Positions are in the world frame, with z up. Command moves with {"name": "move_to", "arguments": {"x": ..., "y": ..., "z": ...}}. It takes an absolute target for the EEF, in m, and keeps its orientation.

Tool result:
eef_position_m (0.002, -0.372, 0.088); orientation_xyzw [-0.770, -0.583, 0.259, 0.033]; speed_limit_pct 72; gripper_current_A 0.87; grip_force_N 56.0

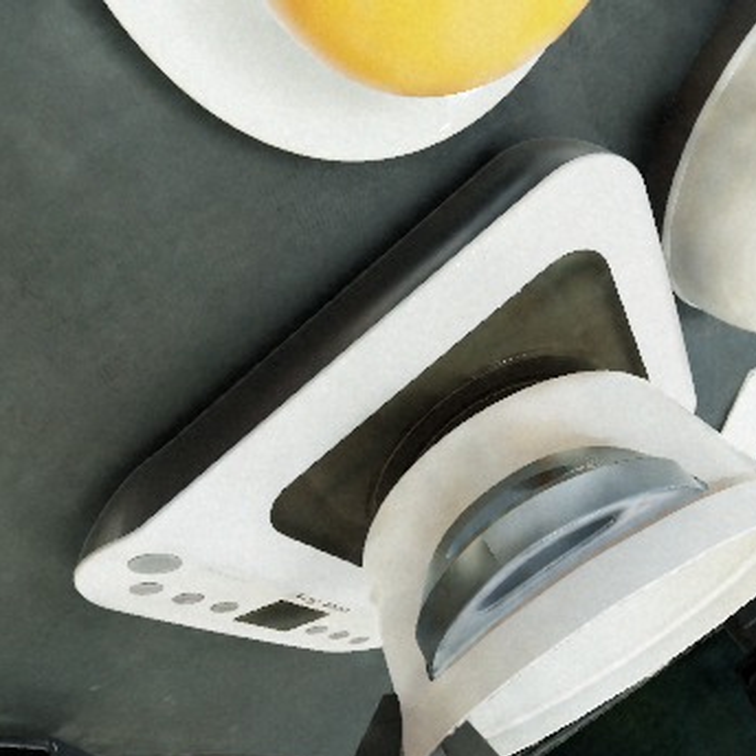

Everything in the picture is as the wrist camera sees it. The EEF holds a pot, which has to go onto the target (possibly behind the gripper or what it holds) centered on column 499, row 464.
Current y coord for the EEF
-0.372 m
